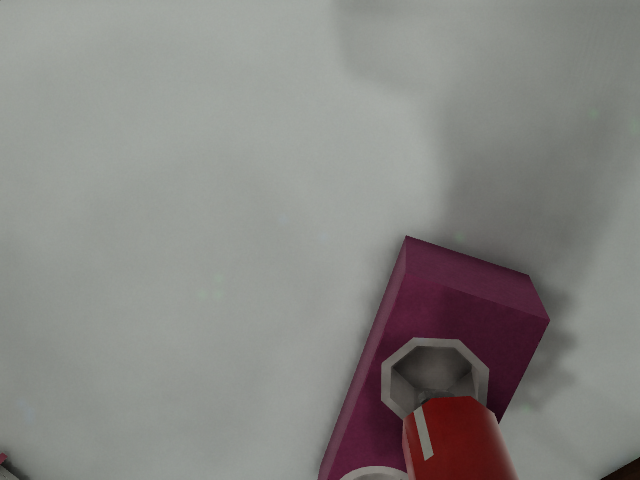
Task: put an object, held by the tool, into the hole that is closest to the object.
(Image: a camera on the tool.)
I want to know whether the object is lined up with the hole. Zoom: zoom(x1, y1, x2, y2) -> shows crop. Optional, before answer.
zoom(330, 270, 540, 480)
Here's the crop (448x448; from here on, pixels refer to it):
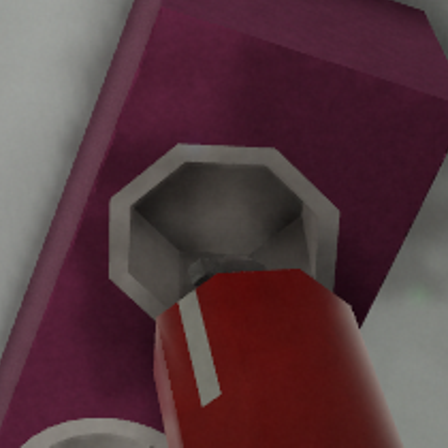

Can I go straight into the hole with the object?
Not yet. Tilt the object's back end 9 degrees left and 14 degrees to the near side, pivoting on its leading end. Move the object 1 mm left and 5 mm to the near side. Then guide it straight in.
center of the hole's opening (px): (221, 245)
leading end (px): (232, 274)
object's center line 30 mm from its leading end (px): (270, 408)
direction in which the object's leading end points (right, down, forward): [-0.05, -0.53, 0.85]
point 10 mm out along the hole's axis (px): (223, 276)
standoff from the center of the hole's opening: 2 mm
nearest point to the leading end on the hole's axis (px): (222, 251)
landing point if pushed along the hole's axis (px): (231, 267)
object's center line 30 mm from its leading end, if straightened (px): (240, 379)
